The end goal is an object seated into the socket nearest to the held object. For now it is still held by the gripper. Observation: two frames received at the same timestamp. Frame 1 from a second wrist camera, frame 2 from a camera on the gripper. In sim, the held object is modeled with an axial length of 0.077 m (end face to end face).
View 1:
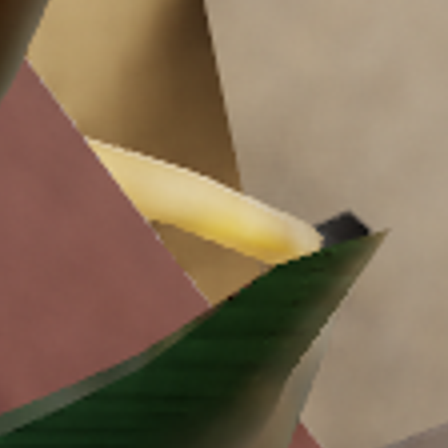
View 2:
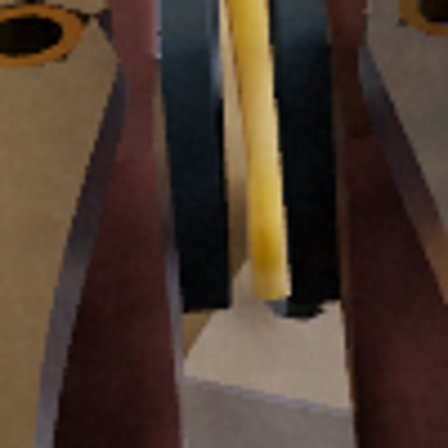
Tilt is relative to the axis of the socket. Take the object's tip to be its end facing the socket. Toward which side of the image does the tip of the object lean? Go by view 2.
Right
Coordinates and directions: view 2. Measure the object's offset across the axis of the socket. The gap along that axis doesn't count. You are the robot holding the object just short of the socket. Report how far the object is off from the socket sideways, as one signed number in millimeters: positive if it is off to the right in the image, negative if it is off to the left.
-2 mm
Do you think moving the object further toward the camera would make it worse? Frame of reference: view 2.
No
